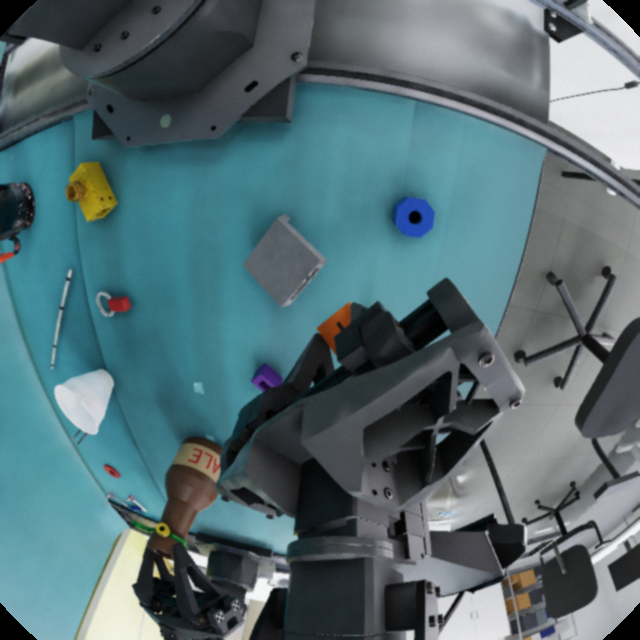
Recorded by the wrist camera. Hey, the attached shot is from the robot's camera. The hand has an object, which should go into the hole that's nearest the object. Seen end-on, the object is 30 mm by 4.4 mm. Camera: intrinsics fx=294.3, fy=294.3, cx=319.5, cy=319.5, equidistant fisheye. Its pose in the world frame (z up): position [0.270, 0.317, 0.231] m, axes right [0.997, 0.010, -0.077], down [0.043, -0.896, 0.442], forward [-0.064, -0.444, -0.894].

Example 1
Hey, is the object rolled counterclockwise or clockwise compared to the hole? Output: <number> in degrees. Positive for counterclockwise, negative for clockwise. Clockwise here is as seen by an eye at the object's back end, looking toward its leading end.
-8
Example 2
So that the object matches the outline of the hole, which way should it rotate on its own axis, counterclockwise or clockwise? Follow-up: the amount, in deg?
Counterclockwise, 8°
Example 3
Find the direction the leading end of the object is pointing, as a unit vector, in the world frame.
[-0.63, 0.64, -0.43]
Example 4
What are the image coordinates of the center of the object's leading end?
x=333, y=315
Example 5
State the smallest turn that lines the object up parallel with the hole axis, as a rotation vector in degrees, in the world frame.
[-1, 3, 6]
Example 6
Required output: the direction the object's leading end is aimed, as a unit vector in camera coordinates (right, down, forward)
[-0.59, -0.79, 0.14]
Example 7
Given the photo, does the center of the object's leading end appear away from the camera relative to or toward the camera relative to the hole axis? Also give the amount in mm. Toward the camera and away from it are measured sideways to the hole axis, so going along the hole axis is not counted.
Hard to tell from this view: somewhere between 7.0 mm toward and 5.0 mm away. I'd look again from closer, or from another side.
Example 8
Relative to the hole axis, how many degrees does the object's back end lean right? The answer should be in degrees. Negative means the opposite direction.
-7
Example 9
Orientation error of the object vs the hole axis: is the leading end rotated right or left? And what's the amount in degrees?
Right, 7°
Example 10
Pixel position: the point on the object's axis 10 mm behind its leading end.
x=341, y=326
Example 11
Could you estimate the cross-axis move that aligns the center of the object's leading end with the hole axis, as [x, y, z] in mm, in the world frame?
[0.4, 0.5, -0.1]
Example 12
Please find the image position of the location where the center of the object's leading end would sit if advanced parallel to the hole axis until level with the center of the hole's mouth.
x=303, y=284
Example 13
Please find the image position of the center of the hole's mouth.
x=304, y=284
